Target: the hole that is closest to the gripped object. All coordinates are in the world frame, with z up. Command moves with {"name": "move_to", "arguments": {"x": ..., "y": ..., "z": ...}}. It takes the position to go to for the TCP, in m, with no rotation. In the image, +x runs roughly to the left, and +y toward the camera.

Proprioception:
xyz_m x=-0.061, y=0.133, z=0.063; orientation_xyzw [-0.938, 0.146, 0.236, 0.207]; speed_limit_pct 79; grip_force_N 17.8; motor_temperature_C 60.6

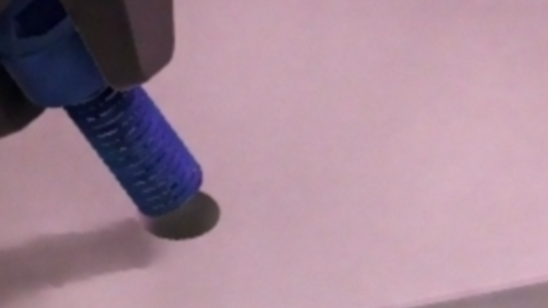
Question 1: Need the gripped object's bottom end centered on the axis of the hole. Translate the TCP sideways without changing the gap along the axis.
{"name": "move_to", "arguments": {"x": -0.062, "y": 0.130, "z": 0.063}}
